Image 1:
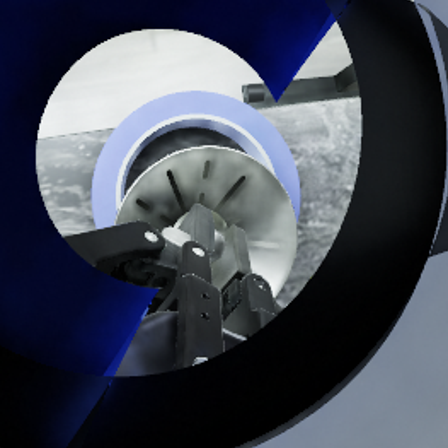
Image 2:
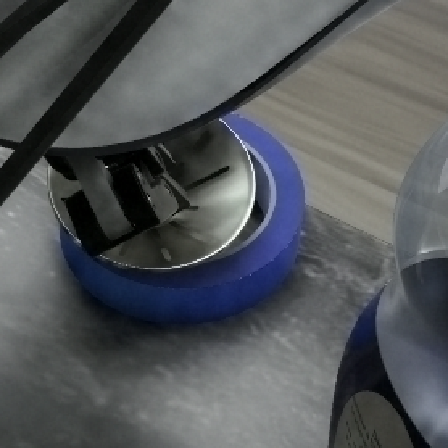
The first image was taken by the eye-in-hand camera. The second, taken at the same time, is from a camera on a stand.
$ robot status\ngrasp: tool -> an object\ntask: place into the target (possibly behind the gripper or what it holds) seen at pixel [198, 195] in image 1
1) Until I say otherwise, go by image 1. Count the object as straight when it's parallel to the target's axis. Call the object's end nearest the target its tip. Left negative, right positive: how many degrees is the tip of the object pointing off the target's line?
-8.9°
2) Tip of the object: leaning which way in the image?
Left
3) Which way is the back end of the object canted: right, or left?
It's canted right.
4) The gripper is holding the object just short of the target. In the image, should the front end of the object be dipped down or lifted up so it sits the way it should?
down
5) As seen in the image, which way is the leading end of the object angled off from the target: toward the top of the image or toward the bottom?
top
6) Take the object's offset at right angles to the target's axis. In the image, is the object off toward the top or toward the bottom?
Bottom
